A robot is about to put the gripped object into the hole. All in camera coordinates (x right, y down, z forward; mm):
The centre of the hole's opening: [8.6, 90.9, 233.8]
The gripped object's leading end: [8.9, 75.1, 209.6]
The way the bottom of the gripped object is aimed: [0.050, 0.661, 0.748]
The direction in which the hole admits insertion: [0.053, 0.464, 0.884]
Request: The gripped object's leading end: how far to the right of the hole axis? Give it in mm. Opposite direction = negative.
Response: 2
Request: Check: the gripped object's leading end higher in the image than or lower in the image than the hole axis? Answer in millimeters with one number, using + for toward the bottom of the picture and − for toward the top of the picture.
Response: -3
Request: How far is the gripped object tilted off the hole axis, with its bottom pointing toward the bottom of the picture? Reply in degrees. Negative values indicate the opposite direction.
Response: 14
